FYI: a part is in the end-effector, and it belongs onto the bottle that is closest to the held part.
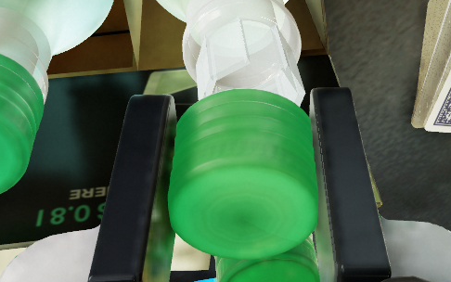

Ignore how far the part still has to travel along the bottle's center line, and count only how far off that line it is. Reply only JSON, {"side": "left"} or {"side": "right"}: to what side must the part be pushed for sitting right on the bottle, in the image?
{"side": "right"}
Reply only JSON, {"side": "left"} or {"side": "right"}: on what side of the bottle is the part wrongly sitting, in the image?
{"side": "left"}
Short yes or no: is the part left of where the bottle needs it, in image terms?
Yes
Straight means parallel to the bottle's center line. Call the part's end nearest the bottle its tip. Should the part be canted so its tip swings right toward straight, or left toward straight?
Left
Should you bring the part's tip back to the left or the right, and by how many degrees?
The left, 7°
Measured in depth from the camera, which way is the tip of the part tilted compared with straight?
Toward the camera
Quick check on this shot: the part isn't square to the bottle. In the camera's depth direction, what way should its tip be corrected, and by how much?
Away from the camera, 2°
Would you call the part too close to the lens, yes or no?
No
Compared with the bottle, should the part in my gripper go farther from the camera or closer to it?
It should go closer to the camera.
